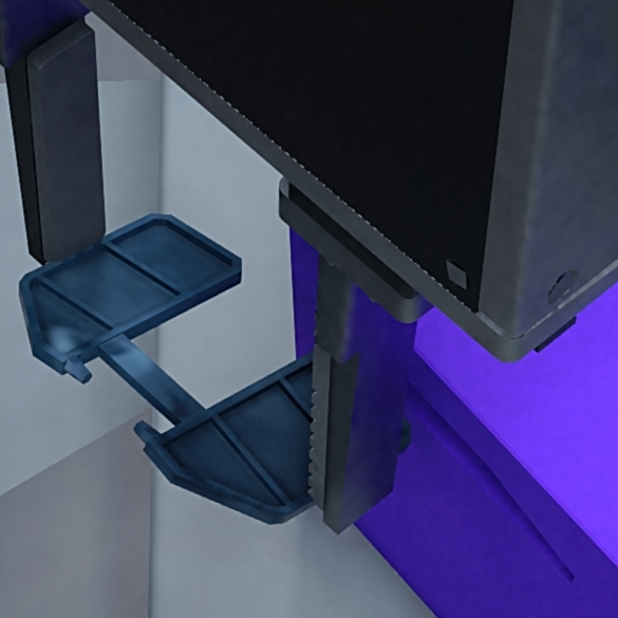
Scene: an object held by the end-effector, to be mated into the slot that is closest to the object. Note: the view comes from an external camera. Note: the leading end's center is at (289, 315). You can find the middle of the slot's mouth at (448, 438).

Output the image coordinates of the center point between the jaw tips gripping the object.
(206, 366)
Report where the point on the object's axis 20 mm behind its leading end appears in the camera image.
(205, 360)
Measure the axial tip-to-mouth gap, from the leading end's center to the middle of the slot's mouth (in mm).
7.2
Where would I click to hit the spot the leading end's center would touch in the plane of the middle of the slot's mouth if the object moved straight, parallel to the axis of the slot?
(323, 294)
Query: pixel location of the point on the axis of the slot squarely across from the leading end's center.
(414, 460)
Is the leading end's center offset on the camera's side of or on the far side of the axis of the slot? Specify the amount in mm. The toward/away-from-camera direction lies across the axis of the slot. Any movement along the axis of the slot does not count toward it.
13.6 mm to the far side
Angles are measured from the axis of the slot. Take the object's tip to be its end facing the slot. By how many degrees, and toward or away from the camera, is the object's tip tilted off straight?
20 degrees, away from the camera.
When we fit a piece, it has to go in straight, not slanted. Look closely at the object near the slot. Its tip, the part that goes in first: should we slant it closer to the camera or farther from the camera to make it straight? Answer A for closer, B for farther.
A
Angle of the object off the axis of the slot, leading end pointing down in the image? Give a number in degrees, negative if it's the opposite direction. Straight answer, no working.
3
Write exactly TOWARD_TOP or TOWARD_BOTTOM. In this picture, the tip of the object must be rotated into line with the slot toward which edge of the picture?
TOWARD_TOP
